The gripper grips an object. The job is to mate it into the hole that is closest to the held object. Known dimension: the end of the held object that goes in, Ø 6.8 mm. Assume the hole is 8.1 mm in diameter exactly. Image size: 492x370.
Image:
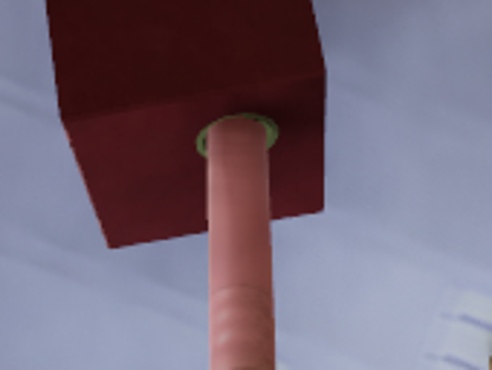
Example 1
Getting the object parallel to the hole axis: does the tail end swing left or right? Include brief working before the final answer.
Leading end at (236, 127)
20 mm back along its center line: (240, 285)
If it were straight, that would be at (265, 286)
The difference has a component of 24.5 px left
At about 9.34 px/mm, that's 24.5 / 9.34 = 2.6 mm
Its tail end leans asin(2.6 / 20) = 7° that way, so its leading end points right
So: right
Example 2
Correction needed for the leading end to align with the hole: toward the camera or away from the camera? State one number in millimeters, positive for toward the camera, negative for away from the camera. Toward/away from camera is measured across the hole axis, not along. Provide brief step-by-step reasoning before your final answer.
Leading end at (236, 127), hole at (237, 138)
Gap along the axis ≈ 1.3 mm
Pushed straight in, it lands at (235, 117)
Its miss has a component of 21.5 px toward the camera
Scale that way ≈ 4.84 px/mm
Offset = 21.5 / 4.84 = 4.4 mm
So: -4.4
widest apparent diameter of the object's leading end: 60 px
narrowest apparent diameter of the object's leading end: 35 px
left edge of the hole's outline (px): (202, 145)
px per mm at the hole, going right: 8.6
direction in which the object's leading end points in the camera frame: [-0.01, -0.94, 0.34]
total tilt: 8°
